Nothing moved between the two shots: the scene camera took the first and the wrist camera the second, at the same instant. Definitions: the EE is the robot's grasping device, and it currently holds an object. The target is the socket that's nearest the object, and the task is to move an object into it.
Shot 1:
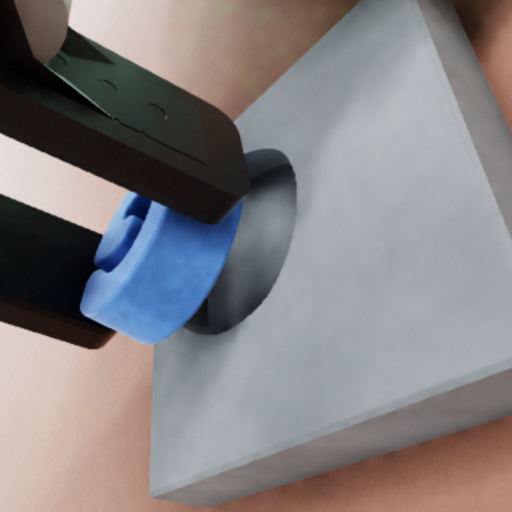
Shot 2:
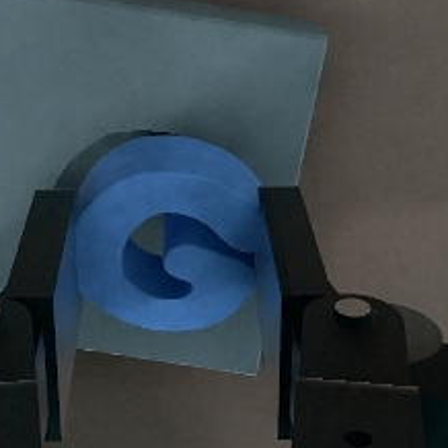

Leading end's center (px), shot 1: (187, 261)
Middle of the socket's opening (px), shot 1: (229, 241)
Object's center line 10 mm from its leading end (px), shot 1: (138, 234)
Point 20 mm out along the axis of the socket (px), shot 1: (133, 202)
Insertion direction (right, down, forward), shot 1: [0.83, 0.35, 0.43]
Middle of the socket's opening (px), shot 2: (145, 220)
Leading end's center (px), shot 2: (167, 211)
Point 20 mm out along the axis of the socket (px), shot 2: (142, 268)
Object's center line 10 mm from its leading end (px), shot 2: (167, 246)
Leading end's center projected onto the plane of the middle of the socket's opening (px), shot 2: (167, 196)
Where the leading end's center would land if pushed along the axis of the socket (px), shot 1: (219, 273)
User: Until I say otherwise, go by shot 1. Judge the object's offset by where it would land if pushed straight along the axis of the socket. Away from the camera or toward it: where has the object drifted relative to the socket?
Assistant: Toward it
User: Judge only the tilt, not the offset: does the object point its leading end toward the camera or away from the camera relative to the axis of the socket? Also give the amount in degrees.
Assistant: 9.2° toward
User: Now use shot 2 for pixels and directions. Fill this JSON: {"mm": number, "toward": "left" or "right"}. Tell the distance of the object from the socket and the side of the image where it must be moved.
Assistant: {"mm": 3.8, "toward": "left"}
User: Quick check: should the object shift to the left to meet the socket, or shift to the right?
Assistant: It should shift to the left.
